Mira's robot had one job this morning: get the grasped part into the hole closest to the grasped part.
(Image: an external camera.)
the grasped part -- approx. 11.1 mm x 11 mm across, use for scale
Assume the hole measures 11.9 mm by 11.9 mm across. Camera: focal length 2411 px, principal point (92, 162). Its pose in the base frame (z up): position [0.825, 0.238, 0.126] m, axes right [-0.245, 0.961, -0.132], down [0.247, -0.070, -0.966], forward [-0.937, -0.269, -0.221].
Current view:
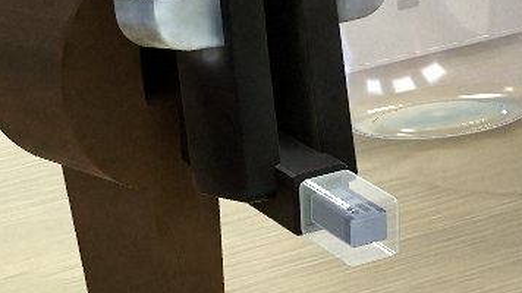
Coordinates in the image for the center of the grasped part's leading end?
(203, 126)
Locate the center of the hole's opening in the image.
(170, 69)
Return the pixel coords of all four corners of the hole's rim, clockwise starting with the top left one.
(138, 44), (194, 31), (202, 94), (146, 107)
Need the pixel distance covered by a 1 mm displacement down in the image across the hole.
5.4
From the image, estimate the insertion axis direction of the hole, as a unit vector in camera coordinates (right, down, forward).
[-0.45, -0.14, 0.88]
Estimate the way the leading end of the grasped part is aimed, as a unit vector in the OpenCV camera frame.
[-0.42, -0.30, 0.86]
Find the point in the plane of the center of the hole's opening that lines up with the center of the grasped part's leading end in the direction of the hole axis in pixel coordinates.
(190, 123)
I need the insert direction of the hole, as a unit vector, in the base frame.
[-0.75, -0.66, 0.00]
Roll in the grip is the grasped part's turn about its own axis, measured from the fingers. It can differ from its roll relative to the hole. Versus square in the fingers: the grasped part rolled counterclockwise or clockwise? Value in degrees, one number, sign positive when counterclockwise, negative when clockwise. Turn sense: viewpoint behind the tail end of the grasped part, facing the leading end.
2
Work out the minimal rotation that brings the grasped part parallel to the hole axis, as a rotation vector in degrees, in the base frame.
[6, -7, 3]
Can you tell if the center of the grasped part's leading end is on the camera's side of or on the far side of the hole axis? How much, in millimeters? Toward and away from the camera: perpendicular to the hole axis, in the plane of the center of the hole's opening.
far side, 6.8 mm
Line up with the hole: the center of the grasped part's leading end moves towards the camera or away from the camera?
towards
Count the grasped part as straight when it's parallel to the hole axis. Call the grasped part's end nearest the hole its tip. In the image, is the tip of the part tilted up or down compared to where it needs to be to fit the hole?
up
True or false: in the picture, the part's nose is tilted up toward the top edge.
True
